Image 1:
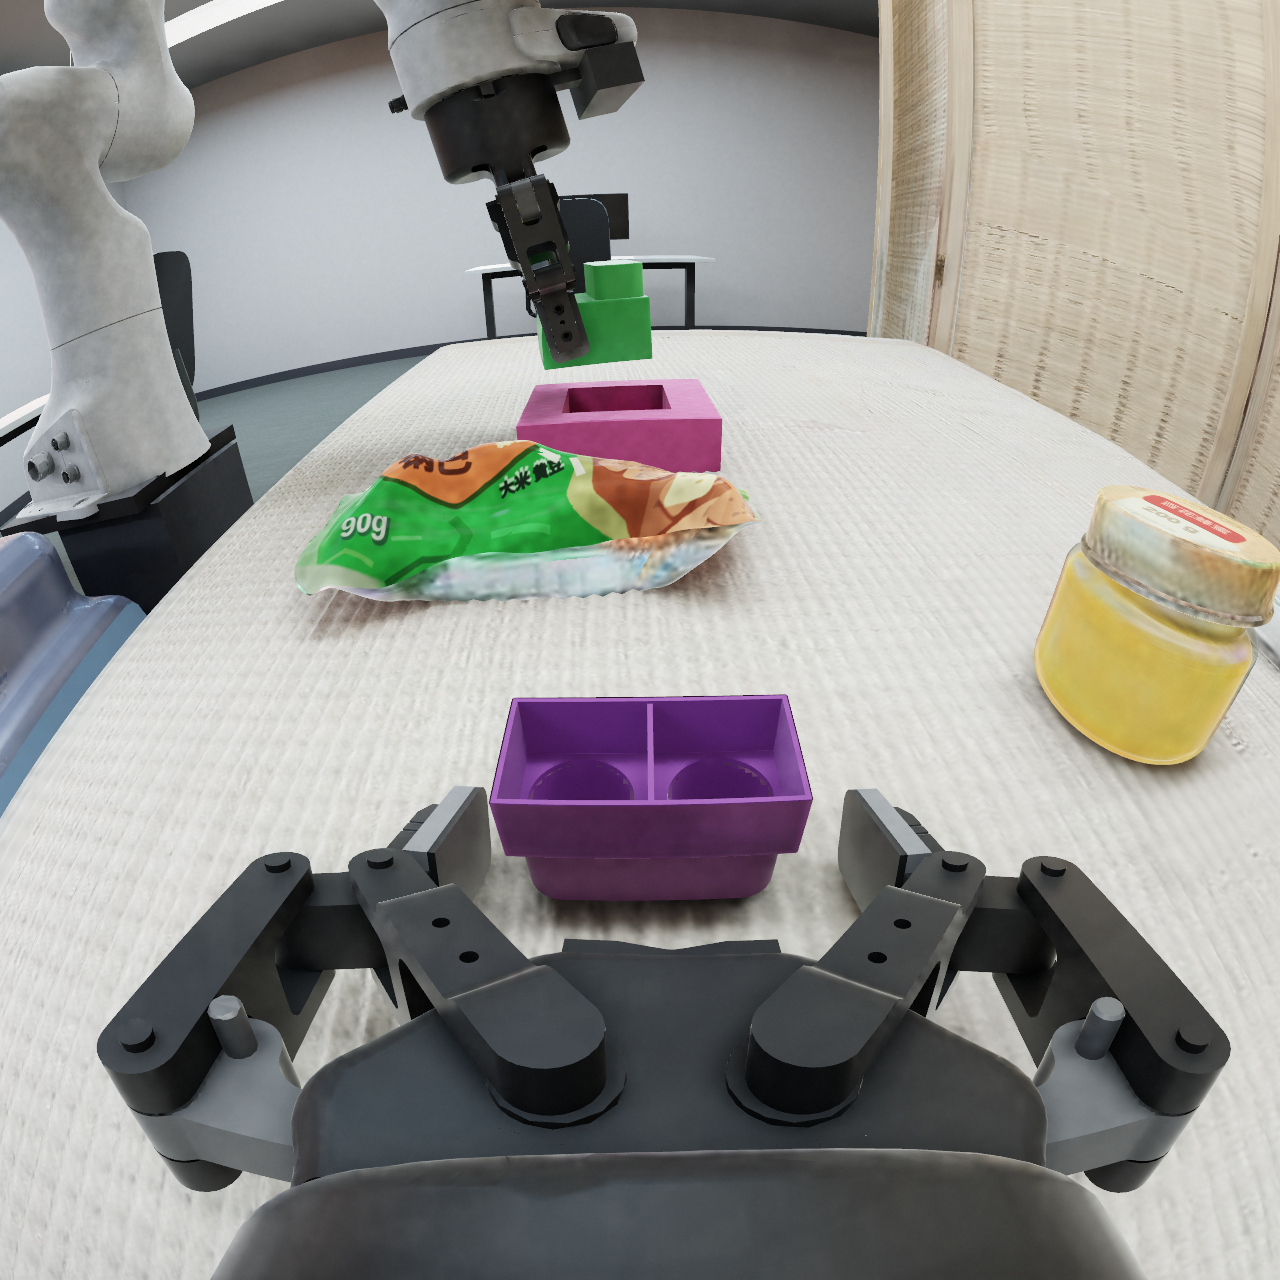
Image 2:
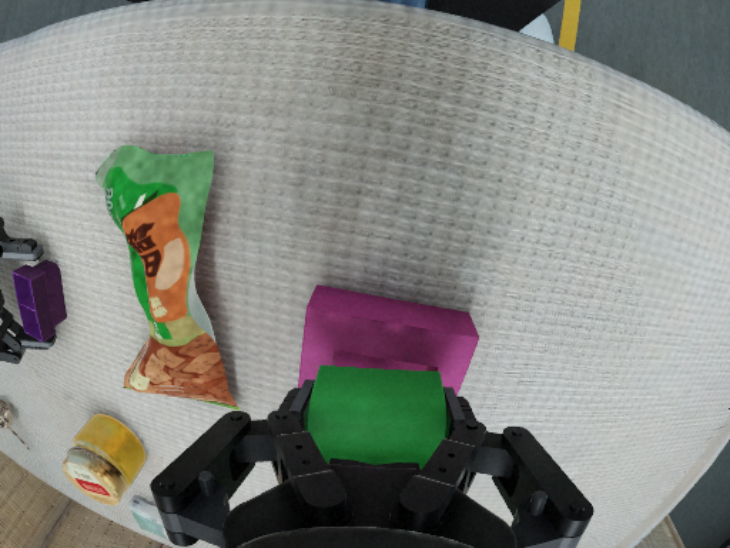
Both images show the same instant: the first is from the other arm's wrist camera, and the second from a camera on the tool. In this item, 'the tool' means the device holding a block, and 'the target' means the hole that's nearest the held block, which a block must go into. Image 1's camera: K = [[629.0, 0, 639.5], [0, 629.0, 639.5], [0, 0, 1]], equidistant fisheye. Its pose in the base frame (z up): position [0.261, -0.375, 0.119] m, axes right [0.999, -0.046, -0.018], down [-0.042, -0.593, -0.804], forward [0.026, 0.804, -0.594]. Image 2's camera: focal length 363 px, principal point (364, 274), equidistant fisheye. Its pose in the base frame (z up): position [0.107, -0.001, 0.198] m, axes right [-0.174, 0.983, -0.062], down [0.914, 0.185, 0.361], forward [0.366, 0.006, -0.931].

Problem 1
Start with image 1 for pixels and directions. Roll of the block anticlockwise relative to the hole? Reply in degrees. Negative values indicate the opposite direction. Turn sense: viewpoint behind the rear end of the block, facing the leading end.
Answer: 8
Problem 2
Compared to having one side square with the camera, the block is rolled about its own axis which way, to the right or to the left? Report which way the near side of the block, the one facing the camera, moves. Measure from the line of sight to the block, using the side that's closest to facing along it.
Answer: Right
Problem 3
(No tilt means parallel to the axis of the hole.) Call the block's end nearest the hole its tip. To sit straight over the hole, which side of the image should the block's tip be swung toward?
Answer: Left
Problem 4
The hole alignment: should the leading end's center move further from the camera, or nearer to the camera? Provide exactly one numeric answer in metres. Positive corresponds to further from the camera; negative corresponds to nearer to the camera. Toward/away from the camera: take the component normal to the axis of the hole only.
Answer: 0.0012
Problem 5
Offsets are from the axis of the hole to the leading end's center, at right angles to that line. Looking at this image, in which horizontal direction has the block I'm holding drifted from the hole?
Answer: To the left.
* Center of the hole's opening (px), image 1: (616, 397)
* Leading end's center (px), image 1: (592, 354)
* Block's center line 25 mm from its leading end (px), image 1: (589, 315)
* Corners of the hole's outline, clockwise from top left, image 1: (568, 388), (662, 384), (671, 409), (561, 413)
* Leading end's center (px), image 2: (377, 414)
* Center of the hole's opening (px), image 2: (376, 398)
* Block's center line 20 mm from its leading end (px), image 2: (375, 438)
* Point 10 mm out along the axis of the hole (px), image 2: (376, 409)
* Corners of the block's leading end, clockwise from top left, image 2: (319, 364), (440, 371), (425, 453), (323, 447)
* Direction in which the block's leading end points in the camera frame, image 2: [0.06, -0.33, 0.94]
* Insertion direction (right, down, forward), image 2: [0.06, -0.36, 0.93]
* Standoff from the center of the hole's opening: 0.0293 m
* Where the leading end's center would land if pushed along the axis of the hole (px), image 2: (378, 382)
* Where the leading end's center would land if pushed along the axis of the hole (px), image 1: (594, 398)
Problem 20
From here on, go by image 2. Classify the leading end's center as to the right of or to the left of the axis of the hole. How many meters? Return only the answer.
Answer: Right, 0.0007 m
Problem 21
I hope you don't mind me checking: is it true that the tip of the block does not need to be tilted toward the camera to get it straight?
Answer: No
